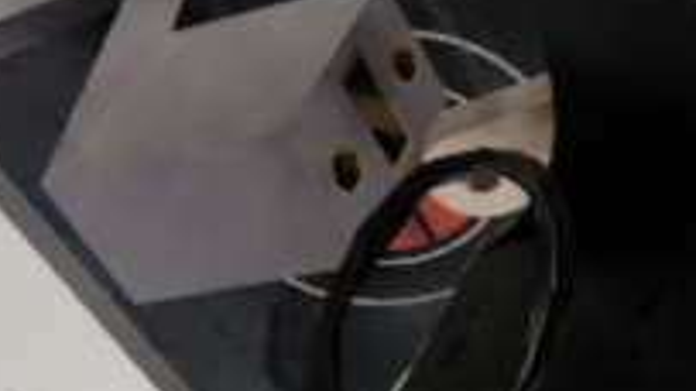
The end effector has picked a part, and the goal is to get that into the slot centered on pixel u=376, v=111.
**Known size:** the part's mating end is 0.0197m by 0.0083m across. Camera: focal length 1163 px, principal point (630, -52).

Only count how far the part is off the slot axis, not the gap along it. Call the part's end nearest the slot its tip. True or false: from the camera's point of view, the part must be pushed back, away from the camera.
True
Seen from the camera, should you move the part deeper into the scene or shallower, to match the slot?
Deeper
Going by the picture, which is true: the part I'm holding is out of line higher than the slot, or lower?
lower
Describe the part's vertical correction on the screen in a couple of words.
Move it up
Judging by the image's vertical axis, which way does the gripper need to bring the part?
Up
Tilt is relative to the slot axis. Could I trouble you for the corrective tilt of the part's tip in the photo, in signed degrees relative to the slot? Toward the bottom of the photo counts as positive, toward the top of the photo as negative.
-8.9°
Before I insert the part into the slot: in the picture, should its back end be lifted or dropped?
Dropped
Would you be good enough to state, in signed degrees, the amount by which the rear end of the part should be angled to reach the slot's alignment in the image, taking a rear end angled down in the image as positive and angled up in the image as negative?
+8.9°
